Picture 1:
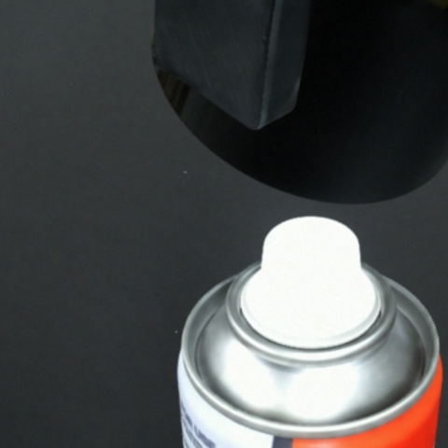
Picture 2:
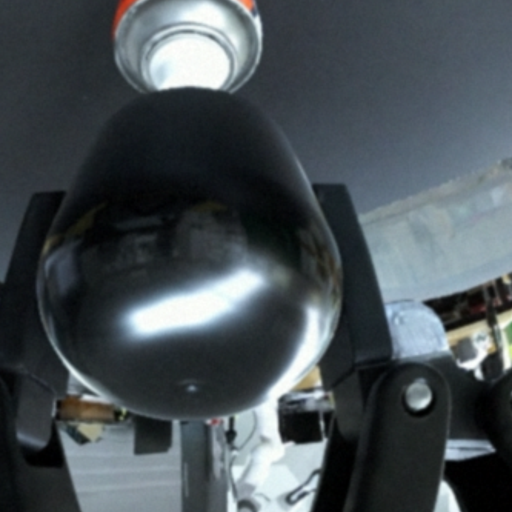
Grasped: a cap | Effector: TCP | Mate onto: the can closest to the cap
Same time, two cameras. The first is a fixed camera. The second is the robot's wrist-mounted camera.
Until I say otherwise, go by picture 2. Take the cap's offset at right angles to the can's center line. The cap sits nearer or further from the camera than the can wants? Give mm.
Further, 0.9 mm.
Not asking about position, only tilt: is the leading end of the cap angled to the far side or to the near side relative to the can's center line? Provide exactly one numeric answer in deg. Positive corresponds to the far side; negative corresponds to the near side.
+25
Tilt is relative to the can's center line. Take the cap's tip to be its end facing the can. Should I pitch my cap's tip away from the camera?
No.
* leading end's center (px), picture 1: [309, 73]
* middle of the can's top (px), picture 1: [311, 241]
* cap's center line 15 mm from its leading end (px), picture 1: [342, 6]
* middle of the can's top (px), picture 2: [187, 96]
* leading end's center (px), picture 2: [190, 192]
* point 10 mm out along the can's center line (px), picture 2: [188, 120]
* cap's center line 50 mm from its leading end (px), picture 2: [190, 373]
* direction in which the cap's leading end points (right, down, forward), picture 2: [-0.01, -0.48, 0.88]
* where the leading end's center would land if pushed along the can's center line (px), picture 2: [188, 98]
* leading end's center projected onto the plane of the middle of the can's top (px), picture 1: [306, 240]
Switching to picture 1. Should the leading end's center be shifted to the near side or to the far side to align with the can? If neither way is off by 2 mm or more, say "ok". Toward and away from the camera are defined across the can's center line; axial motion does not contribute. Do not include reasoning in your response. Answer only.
ok
